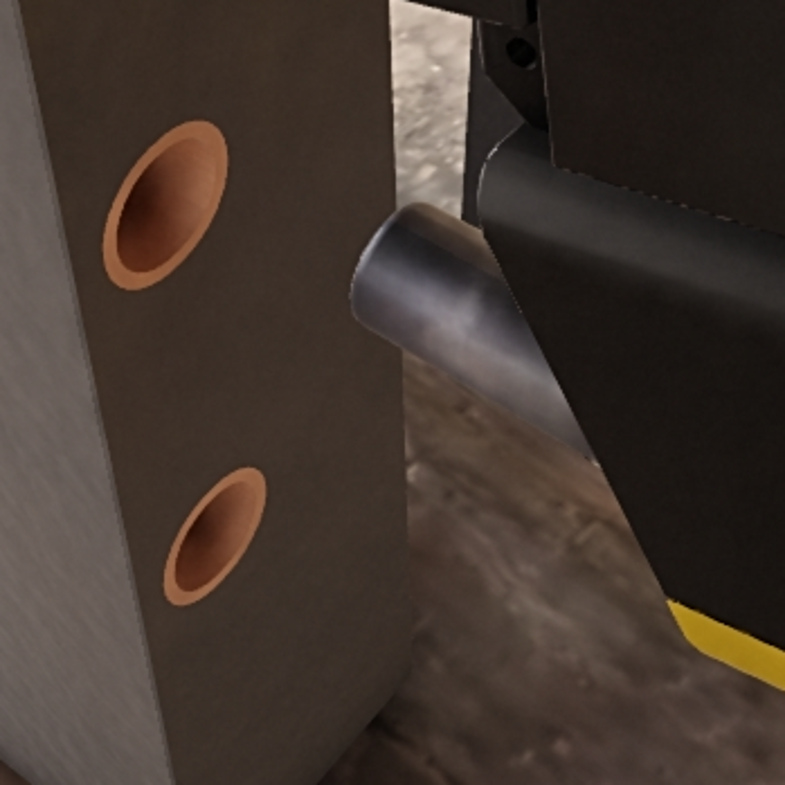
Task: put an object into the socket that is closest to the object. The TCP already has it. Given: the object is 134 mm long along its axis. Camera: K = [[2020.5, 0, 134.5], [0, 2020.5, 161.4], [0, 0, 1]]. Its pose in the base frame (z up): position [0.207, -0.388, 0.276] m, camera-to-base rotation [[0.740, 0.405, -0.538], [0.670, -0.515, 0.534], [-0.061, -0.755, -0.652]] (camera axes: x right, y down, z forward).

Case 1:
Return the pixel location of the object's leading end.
(388, 260)
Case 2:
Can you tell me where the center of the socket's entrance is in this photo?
(167, 206)
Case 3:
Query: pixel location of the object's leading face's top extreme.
(421, 199)
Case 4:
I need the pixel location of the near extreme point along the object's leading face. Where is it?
(362, 245)
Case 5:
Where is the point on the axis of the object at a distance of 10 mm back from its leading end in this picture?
(471, 305)
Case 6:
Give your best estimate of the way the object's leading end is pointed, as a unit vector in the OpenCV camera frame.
[-0.75, -0.42, 0.52]
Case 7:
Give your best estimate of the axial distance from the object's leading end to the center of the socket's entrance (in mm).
24.5
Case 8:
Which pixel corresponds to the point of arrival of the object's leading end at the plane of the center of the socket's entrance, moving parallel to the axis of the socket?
(201, 160)
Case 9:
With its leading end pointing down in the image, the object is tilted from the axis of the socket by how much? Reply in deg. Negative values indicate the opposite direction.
0
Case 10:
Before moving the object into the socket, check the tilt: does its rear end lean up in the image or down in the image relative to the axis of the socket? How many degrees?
0°
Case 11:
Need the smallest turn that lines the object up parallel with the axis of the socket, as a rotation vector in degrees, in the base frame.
[0, -1, -1]
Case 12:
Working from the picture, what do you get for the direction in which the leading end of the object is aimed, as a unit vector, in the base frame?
[-1.00, -0.01, 0.02]
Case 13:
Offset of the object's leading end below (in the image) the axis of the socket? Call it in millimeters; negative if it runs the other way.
-6.0
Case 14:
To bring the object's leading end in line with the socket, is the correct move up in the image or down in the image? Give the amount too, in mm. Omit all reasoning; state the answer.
6.0 mm down
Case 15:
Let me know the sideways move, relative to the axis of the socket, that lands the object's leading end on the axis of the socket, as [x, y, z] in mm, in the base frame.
[0.0, -5.8, -2.4]
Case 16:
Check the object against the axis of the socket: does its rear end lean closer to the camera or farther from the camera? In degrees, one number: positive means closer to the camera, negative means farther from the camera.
-1
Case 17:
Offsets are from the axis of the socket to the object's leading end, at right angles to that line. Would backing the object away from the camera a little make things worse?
Yes
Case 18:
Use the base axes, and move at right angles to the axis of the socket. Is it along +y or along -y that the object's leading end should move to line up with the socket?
-y
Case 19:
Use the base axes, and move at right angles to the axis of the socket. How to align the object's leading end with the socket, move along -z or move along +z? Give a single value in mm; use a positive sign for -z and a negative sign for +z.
2.4
